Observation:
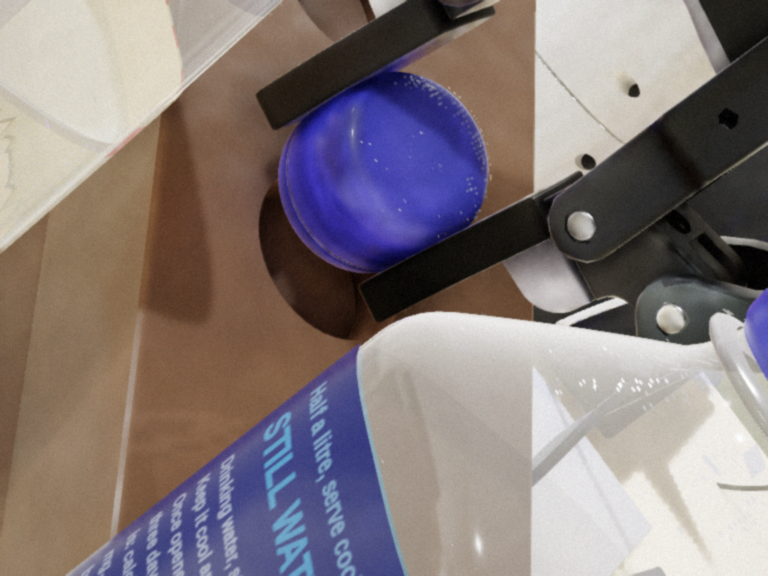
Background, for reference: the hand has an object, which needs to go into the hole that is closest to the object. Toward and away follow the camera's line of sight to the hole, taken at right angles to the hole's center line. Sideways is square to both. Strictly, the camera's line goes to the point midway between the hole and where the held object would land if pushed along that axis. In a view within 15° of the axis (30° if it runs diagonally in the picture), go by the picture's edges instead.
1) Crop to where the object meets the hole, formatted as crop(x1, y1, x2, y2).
crop(100, 50, 540, 490)
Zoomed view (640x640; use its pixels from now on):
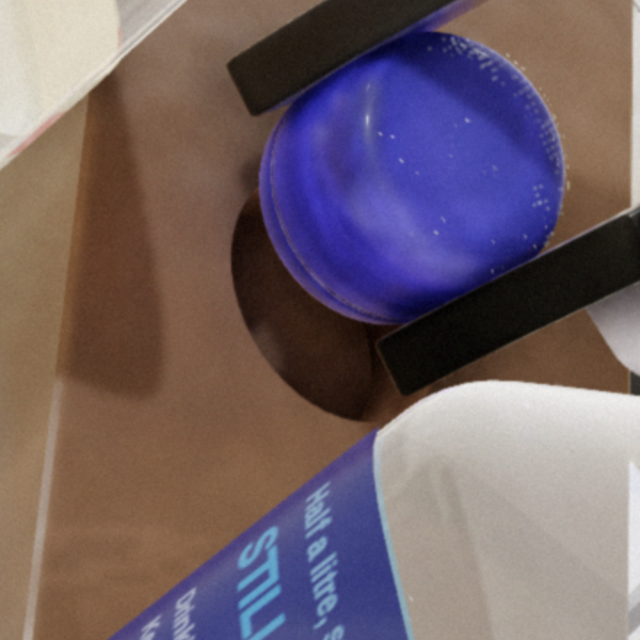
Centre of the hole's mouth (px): (340, 295)
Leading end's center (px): (362, 208)
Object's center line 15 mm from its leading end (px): (430, 168)
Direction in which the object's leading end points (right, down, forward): [-0.53, 0.26, 0.81]
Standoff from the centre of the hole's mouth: 8 mm
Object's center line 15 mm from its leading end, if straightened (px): (445, 159)
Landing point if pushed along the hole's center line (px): (318, 235)

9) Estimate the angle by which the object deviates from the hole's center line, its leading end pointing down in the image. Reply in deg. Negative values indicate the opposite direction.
-1

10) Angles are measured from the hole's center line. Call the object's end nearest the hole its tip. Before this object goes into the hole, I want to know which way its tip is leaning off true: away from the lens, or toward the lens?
Away from the lens

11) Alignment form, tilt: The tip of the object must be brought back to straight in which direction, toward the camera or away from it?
The tip must be brought back 10° toward the camera.
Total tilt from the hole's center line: 10 deg
